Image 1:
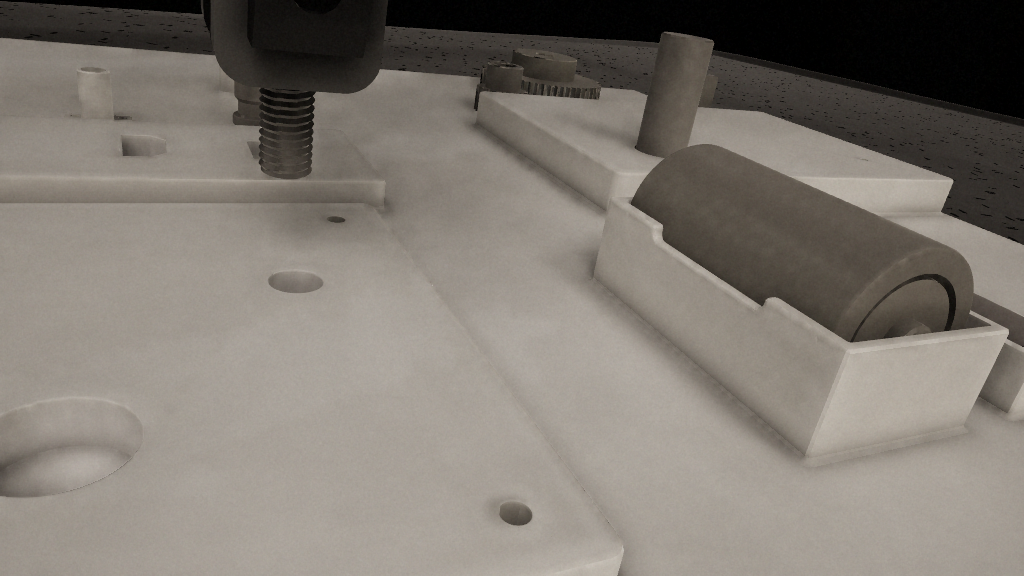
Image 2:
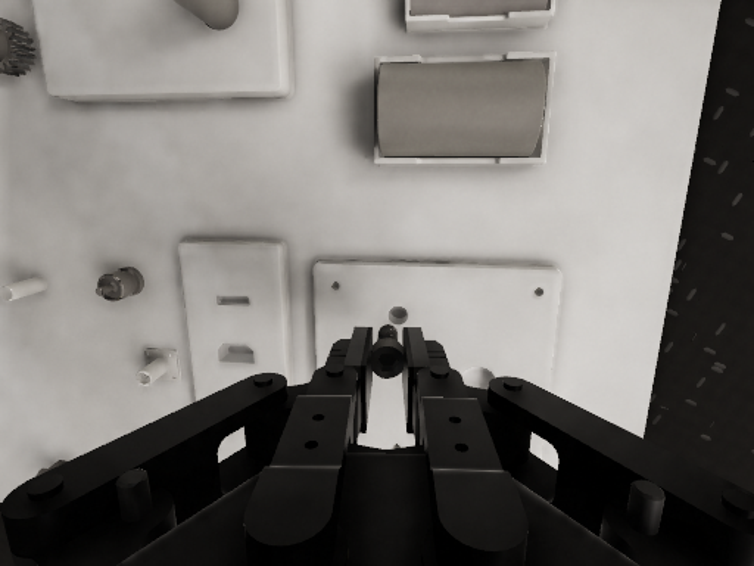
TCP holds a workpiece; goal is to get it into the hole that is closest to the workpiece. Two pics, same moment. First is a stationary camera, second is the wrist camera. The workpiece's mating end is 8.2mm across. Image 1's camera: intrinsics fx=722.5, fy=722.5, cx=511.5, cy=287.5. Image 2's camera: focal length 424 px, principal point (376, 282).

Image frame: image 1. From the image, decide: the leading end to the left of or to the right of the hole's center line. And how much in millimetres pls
Left, 2.1 mm

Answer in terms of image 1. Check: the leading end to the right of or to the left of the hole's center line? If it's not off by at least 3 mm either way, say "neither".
neither

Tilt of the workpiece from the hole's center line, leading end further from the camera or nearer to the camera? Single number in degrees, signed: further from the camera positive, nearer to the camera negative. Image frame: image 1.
5

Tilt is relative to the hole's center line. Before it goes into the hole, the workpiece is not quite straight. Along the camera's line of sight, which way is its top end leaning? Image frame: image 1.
Toward the camera

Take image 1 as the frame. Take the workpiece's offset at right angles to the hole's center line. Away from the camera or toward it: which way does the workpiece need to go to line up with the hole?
toward

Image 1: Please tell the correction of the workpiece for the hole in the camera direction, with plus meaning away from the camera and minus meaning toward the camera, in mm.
-2.5 mm

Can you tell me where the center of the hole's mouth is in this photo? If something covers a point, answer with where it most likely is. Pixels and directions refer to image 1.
(296, 280)

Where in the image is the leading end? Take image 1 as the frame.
(285, 169)

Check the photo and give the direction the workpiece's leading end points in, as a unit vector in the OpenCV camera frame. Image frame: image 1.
[-0.18, 0.86, 0.48]

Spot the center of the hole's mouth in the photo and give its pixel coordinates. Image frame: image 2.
(397, 315)

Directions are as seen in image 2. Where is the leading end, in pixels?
(387, 333)

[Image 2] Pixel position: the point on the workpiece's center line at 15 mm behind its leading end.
(387, 347)

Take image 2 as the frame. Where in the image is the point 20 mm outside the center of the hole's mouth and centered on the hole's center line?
(394, 331)

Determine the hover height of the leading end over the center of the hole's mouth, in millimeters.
18.9 mm

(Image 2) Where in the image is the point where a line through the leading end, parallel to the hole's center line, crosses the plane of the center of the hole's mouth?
(391, 318)

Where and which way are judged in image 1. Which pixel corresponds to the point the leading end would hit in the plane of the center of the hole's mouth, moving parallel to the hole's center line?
(283, 274)
